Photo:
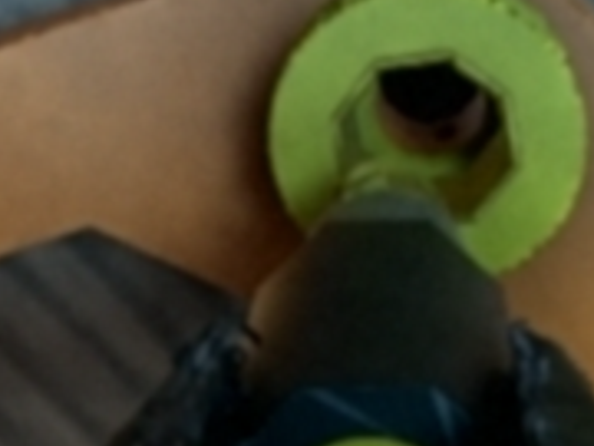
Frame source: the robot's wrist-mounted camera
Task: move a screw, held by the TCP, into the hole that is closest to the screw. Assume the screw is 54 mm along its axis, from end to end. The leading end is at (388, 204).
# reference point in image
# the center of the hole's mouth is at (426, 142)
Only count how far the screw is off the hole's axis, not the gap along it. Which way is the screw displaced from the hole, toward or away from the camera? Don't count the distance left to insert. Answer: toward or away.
away

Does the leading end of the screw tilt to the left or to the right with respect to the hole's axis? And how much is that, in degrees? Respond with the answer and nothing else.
left, 1°
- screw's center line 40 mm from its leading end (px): (377, 416)
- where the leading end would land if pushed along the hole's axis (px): (390, 189)
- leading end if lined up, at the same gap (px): (425, 156)
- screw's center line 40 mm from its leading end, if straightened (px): (369, 414)
